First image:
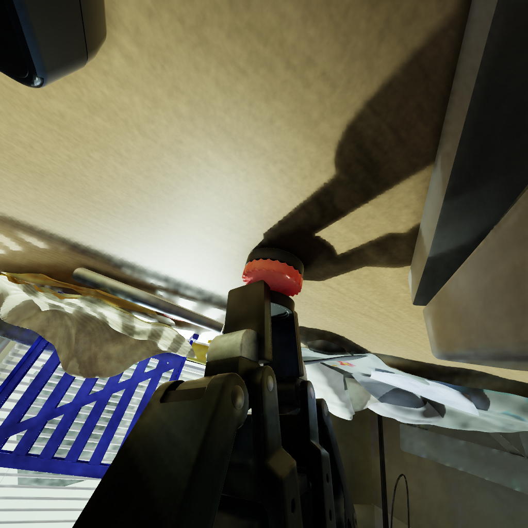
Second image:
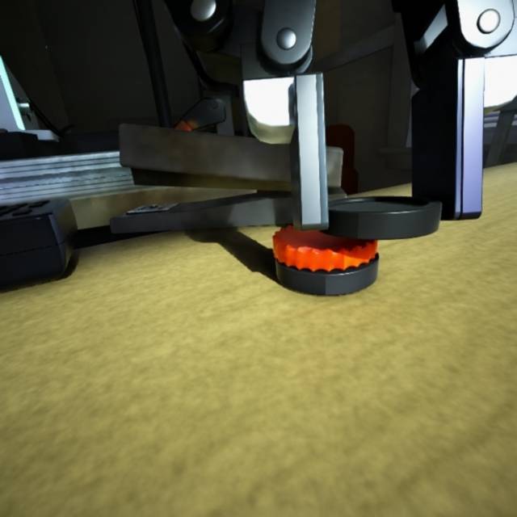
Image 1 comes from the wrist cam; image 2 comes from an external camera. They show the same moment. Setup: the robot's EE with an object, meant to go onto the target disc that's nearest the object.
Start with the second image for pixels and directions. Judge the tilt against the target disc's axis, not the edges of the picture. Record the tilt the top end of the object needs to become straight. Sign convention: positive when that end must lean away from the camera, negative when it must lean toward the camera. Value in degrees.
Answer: -4°
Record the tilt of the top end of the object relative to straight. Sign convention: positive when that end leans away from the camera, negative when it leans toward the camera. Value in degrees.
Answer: 4°
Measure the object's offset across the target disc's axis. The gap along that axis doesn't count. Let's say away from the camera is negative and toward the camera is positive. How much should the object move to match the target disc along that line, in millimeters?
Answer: -5.0 mm
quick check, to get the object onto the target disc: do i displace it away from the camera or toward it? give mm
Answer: away from the camera, 5.0 mm
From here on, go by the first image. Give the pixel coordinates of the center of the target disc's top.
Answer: x=270, y=285
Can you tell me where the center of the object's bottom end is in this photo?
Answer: x=267, y=300
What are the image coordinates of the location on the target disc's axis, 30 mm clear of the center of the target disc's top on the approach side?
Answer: x=257, y=344
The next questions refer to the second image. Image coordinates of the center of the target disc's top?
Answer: x=323, y=232
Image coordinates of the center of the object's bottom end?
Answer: x=372, y=226
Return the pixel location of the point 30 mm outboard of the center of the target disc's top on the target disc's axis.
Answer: x=322, y=128
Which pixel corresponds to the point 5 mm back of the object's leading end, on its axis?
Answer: x=373, y=208
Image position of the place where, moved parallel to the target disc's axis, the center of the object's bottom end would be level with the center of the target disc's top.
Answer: x=371, y=237
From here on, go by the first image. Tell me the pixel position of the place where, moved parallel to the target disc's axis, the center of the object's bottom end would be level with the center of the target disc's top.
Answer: x=268, y=295
